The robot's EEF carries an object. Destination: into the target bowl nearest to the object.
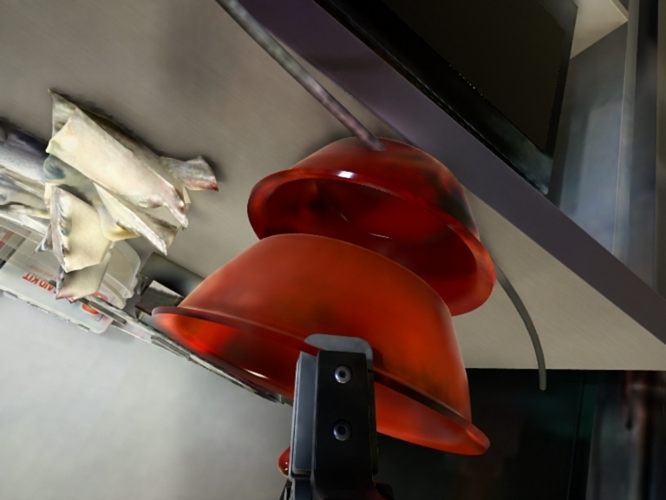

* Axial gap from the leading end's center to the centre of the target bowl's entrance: 32.1 mm
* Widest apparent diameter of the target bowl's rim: 250 px
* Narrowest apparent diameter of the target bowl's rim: 113 px
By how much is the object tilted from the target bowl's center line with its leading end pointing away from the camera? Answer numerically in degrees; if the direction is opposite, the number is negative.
0
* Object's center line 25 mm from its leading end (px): [332, 331]
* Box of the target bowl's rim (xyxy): [252, 177, 487, 315]
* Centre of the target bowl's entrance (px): [361, 259]
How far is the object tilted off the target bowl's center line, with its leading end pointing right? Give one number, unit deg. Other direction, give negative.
-1
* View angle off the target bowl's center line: 64°
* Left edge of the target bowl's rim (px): [251, 215]
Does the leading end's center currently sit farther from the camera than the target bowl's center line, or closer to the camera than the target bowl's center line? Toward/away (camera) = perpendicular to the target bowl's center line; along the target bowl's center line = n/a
Closer
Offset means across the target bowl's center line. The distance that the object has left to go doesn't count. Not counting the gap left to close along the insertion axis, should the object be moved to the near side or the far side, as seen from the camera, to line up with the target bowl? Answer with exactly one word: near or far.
far
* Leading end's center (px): [348, 287]
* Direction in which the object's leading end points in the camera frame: [0.34, -0.83, 0.44]
